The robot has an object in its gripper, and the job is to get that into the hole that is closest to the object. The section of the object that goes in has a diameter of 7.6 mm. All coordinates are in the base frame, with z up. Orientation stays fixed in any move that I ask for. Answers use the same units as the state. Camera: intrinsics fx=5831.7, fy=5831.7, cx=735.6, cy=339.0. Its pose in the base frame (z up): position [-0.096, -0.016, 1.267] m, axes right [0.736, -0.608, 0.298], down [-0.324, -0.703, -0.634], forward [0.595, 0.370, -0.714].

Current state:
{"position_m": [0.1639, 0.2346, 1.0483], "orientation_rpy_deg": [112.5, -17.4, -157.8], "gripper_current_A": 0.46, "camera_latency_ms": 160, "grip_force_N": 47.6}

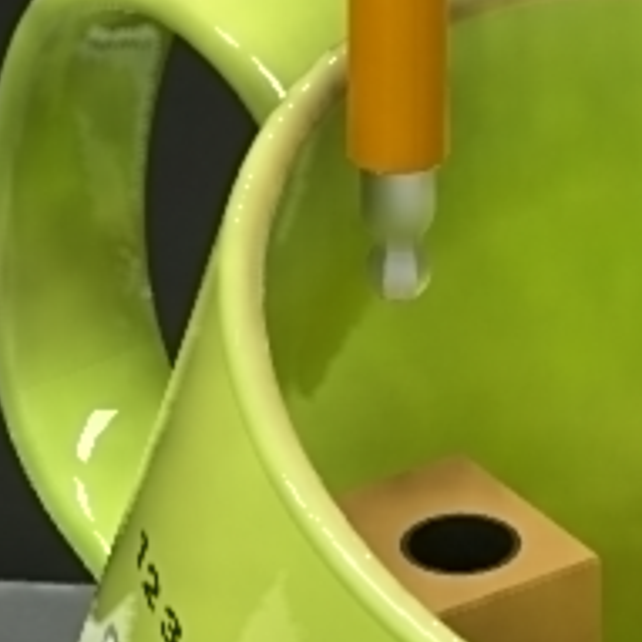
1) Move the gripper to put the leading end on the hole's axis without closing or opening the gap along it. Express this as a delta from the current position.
[0.0018, -0.0043, 0.0021]
